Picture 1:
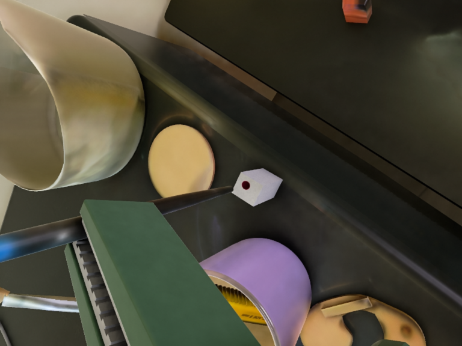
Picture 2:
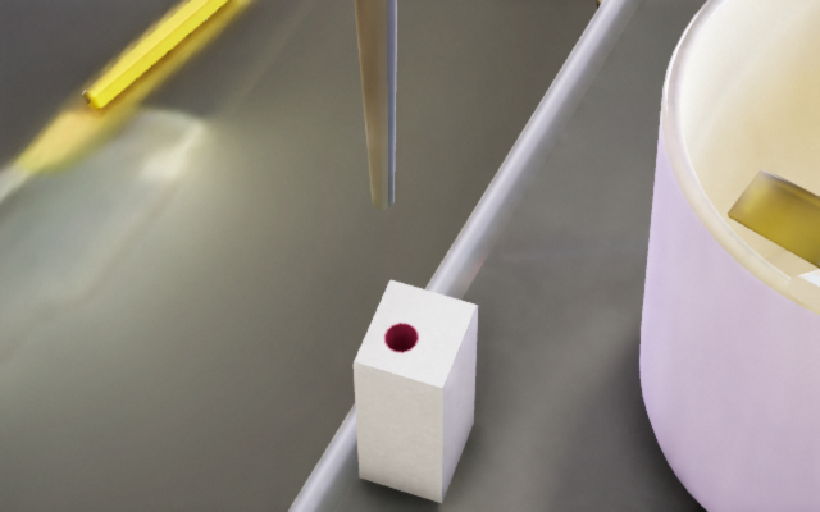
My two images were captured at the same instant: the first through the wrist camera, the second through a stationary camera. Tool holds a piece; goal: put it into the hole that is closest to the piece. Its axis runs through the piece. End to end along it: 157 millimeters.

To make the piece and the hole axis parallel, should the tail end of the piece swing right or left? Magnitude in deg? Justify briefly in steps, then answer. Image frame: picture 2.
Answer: Leading end at (383, 203)
30 mm back along its center line: (379, 91)
If it were straight, that would be at (380, 91)
The difference has a component of 1.0 px left
At about 6.22 px/mm, that's 1.0 / 6.22 = 0.2 mm
Its tail end leans asin(0.2 / 30) = 0° that way
=> 0°

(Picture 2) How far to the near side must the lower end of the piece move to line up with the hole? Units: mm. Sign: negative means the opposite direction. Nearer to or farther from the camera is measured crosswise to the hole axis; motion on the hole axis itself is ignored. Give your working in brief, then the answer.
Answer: Picture 2: leading end at (383, 203), hole at (401, 337)
Picture 1: leading end at (231, 188), hole at (245, 185)
Let g be the gap along the axis, d the offset away from picture 2's camera, and s the offset to the right in picture 2
s ≈ -2.7 mm
In picture 2 it looks 23.2 mm out along the axis: 0.55 g + 0.84 d + 0.01 s = 23.2
In picture 1 it looks 9.1 mm out along the axis: 0.44 g - 0.83 d + 0.35 s = 9.1
Solving: g = 33.6 mm, d = 5.7 mm
=> +5.7
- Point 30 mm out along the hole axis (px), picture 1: (225, 190)
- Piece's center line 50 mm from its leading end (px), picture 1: (180, 201)
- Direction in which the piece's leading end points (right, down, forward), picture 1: [0.47, -0.07, 0.88]
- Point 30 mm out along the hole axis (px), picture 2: (399, 242)
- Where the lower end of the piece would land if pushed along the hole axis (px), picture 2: (386, 312)
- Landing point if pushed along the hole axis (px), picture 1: (253, 182)

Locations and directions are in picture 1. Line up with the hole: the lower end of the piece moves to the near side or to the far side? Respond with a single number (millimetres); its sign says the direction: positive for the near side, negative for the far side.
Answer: -6.4
